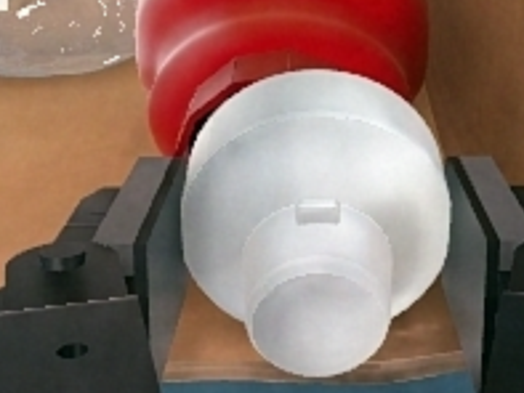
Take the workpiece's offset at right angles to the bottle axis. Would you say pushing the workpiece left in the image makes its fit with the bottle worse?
No
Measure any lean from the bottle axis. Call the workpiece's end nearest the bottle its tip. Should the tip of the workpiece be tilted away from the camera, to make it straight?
Yes
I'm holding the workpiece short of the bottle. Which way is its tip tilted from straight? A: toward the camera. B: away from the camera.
A
